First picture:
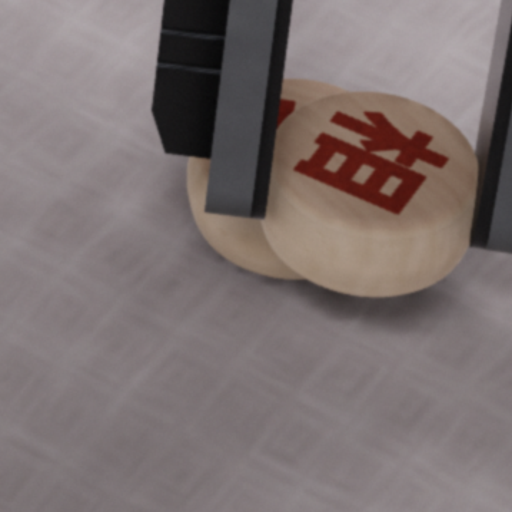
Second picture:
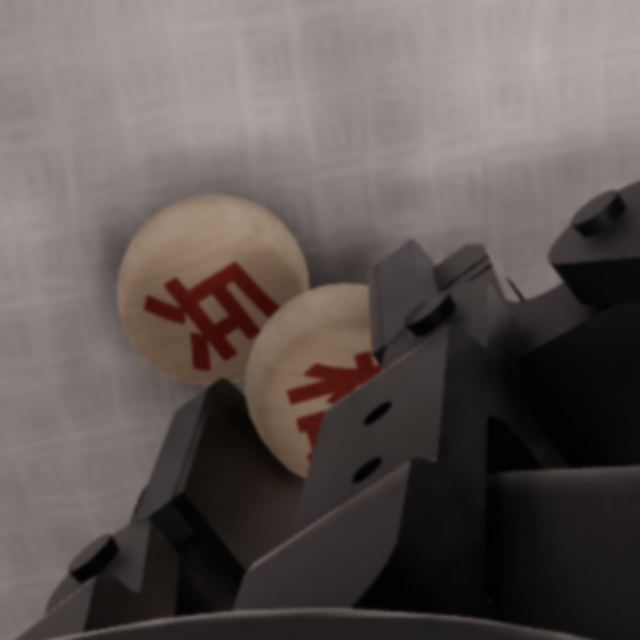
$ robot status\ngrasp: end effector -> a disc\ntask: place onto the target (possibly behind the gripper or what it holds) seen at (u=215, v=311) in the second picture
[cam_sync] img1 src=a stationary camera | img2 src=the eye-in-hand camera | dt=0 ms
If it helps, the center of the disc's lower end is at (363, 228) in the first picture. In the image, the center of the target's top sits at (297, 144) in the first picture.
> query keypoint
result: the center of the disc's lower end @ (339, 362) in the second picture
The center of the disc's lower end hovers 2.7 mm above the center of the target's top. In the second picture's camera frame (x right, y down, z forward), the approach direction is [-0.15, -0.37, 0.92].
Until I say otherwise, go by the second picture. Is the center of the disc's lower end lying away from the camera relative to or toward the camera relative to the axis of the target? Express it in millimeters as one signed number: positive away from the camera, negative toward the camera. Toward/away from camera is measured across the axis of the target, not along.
8.5

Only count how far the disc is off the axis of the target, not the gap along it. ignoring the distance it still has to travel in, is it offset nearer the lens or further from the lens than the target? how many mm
further from the lens, 8.5 mm

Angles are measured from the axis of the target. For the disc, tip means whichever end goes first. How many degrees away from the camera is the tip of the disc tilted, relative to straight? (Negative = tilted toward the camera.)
4°

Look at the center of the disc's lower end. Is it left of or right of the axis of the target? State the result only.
Right
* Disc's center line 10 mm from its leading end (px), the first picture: (374, 162)
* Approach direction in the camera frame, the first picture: [-0.03, 0.74, 0.67]
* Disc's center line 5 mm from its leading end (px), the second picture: (344, 381)
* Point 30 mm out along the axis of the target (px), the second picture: (223, 456)
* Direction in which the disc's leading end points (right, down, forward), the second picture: [-0.16, -0.30, 0.94]
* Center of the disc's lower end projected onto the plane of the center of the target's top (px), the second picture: (337, 350)
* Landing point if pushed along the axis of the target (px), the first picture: (362, 245)

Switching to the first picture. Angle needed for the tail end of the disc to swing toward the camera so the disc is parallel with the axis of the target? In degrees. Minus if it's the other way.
3

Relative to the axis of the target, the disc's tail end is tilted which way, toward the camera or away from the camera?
Away
